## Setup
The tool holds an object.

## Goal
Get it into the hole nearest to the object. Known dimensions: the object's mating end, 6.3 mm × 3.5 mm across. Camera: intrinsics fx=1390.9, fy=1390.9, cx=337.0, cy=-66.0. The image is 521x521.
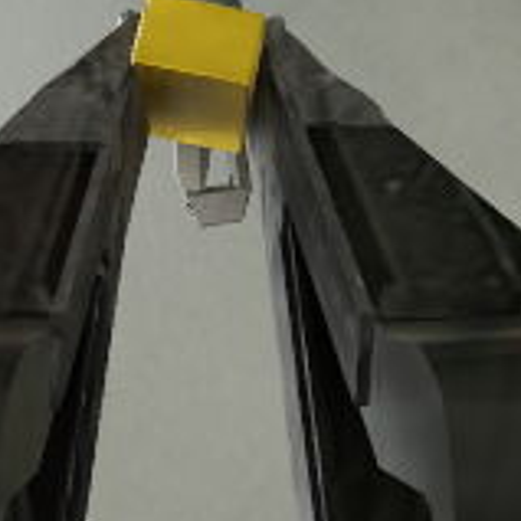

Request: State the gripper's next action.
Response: Tilt the object's tail end 13° toward the bottom of the picture, pivoting on its leading end. Twist it 19° anticlockwise, as seen from its tail end. Move the object 2.5 mm to the right and 3.7 mm toward the top of the picture. Then slide it straight in.
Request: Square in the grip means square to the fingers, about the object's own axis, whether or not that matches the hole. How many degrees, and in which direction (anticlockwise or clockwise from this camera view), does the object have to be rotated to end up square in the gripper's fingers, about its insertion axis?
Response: 11°, anticlockwise
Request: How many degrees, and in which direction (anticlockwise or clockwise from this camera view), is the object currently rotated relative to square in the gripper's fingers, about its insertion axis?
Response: 11°, clockwise
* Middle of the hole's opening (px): [212, 149]
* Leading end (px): [193, 175]
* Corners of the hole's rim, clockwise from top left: [190, 113], [225, 108], [234, 185], [199, 189]
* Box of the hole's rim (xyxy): [190, 108, 234, 189]
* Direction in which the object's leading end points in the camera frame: [-0.10, 0.44, 0.89]
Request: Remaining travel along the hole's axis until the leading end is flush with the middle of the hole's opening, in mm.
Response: Unclear from nearly end-on: roughly 0 to 13 mm. A look from the side would help.
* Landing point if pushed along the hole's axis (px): [193, 177]
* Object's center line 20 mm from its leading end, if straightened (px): [194, 165]
